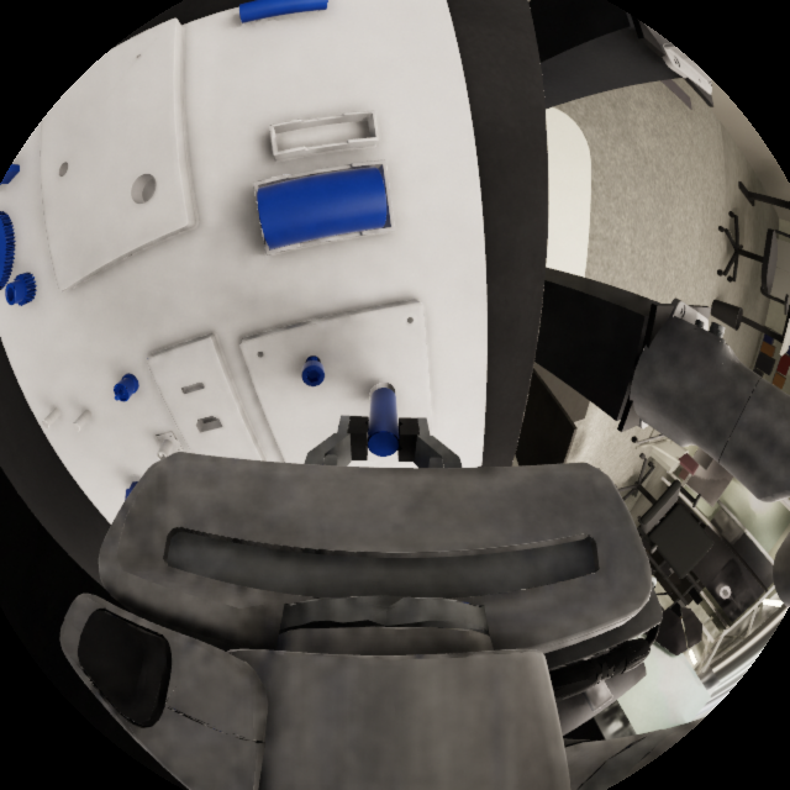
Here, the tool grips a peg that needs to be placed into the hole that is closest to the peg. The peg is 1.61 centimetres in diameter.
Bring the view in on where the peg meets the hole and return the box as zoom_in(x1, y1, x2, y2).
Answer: zoom_in(340, 330, 470, 460)
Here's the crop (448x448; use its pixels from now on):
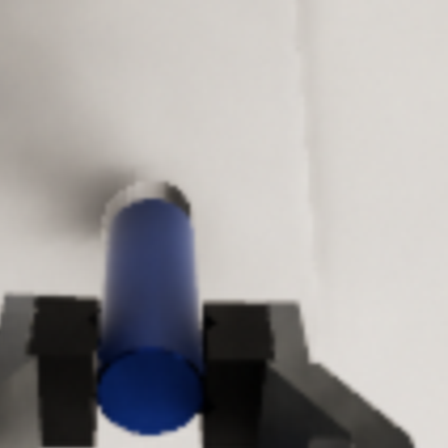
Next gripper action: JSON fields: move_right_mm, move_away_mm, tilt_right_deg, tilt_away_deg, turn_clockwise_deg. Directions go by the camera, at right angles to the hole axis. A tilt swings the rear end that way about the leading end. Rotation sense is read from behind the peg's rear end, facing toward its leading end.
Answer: {"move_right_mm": 0.4, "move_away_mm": -0.4, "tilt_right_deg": 11, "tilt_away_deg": 6, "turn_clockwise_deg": 0}
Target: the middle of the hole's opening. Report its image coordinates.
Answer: (147, 222)
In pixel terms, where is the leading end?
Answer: (151, 236)
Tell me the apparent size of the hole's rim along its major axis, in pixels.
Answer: 92 px
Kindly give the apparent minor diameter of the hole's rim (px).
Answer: 78 px
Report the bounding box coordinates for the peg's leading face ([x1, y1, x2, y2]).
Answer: [107, 197, 194, 274]
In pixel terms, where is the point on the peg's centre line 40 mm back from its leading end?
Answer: (150, 359)
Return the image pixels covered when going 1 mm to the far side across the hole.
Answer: 4.5
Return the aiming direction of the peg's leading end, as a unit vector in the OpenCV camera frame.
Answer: [-0.03, -0.46, 0.89]
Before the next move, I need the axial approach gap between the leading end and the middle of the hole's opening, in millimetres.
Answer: 5 mm
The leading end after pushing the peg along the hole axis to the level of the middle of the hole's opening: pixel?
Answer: (145, 224)
